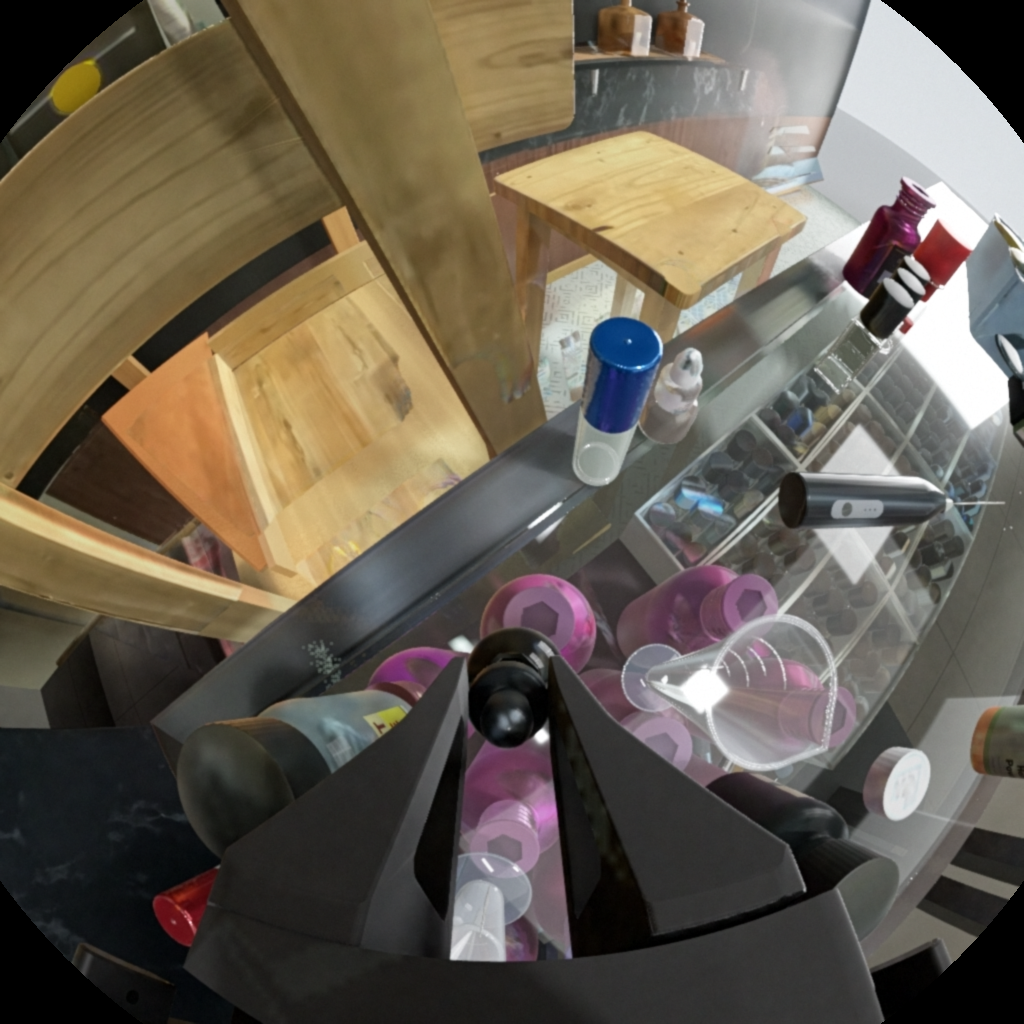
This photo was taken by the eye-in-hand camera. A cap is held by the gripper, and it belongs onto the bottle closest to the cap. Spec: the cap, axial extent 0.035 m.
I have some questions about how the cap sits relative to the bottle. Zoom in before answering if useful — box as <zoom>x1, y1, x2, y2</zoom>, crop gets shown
<zoom>420, 620, 560, 760</zoom>
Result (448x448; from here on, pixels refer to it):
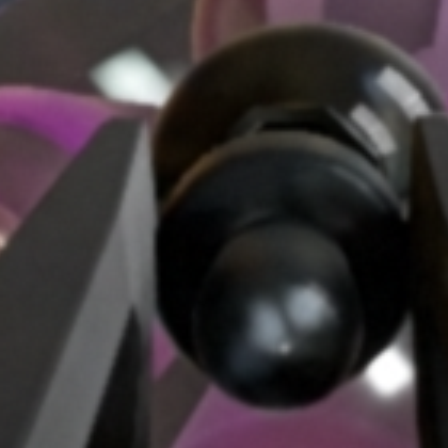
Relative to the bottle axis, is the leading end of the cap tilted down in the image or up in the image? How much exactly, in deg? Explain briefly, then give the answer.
Leading end at (283, 248)
30 mm back along its center line: (277, 334)
If it were straight, that would be at (252, 288)
The difference has a component of 46.1 px down in the image
At about 14.09 px/mm, that's 46.1 / 14.09 = 3.3 mm
Its back end leans asin(3.3 / 30) = 6° that way, so its leading end points up in the image
So: up, 6 degrees
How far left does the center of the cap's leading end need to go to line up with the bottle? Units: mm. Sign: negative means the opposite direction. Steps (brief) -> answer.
Leading end at (283, 248), bottle at (288, 193)
Gap along the axis ≈ 1.5 mm
Pushed straight on, it lands at (284, 246)
Its miss has a component of 4.3 px left
Scale that way ≈ 11.11 px/mm
Offset = 4.3 / 11.11 = 0.4 mm
So: -0.4
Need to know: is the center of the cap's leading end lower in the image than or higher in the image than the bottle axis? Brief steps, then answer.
Leading end at (283, 248), bottle at (288, 193)
Gap along the axis ≈ 1.5 mm
Pushed straight on, it lands at (284, 246)
Its miss has a component of 53.1 px down in the image
Scale that way ≈ 10.8 px/mm
Offset = 53.1 / 10.8 = 4.9 mm
So: lower
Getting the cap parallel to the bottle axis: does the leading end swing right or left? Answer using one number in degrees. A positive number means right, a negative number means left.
3
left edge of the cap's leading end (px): (159, 247)
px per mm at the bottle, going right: 11.1
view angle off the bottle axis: 5 degrees
